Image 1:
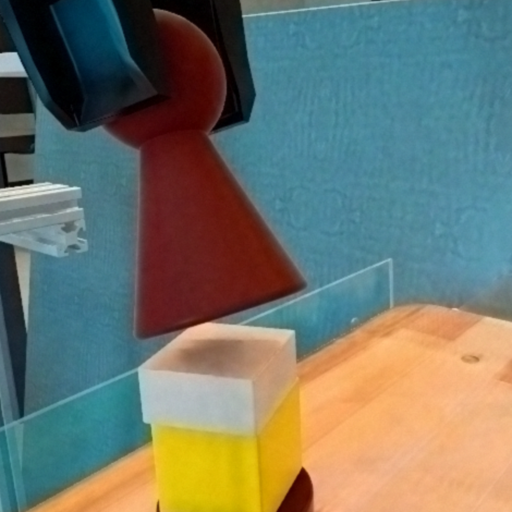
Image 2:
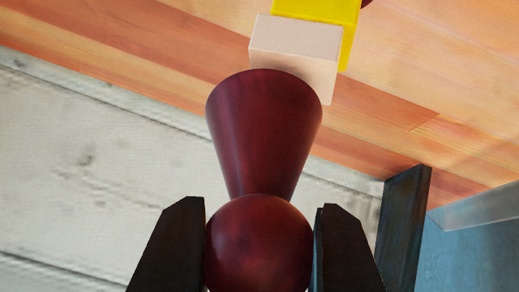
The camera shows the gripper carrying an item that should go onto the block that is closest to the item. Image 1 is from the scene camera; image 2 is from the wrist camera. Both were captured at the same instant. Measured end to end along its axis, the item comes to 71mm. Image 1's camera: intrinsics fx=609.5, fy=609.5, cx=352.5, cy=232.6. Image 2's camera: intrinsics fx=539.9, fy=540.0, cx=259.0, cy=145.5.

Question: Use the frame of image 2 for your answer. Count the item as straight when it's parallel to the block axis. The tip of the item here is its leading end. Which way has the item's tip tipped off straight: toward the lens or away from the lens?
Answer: Away from the lens, by 21°.

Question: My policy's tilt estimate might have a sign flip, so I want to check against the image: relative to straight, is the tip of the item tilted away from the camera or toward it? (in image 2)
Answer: The tip is tilted away from the camera.

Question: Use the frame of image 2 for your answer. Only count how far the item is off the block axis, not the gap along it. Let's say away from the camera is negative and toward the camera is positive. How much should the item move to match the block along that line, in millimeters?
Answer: +6.1 mm

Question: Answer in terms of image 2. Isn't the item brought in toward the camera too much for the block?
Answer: No

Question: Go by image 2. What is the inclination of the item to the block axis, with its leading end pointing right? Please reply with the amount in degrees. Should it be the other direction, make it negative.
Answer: -9

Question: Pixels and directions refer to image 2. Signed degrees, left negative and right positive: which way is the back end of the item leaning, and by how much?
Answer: +9°
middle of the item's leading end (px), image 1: [225, 314]
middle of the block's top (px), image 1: [221, 347]
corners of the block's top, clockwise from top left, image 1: [135, 367], [195, 320], [296, 329], [253, 380]
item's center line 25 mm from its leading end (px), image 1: [194, 208]
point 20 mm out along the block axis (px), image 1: [216, 268]
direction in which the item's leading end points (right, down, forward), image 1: [0.29, 0.96, -0.04]
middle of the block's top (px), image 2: [291, 79]
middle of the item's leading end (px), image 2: [263, 112]
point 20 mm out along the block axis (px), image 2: [279, 132]
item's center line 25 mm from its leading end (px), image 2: [261, 168]
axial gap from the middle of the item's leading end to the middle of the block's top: 11.6 mm
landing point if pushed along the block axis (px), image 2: [270, 83]
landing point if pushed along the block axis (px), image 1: [228, 362]

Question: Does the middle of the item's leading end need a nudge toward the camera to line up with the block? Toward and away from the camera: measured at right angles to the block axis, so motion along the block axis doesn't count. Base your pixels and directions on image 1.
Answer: no

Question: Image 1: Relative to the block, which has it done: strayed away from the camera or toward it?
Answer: toward

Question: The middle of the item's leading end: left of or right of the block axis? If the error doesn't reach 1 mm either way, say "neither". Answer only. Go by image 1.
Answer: right
